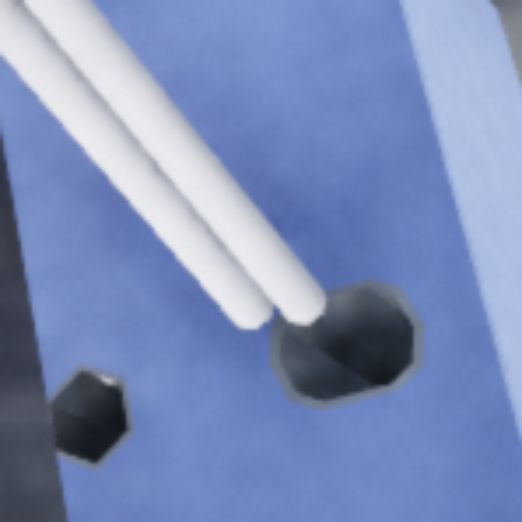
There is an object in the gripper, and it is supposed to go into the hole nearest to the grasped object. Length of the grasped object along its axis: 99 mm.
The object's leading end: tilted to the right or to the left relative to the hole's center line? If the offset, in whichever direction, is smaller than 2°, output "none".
none
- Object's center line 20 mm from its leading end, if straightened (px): (155, 226)
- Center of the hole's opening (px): (345, 344)
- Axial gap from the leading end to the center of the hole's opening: 7.7 mm
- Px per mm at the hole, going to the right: 14.0
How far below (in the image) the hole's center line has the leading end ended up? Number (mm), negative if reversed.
-0.7
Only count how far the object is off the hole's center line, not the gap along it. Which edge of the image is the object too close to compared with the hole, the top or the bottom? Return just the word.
top
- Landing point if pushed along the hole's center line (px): (324, 337)
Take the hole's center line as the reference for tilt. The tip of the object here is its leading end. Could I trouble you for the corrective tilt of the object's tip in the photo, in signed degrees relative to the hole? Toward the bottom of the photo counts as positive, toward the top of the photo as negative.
-14.1°
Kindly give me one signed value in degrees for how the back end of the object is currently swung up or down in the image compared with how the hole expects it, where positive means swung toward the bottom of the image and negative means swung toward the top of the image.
-14.1°
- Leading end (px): (282, 309)
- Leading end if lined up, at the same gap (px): (303, 316)
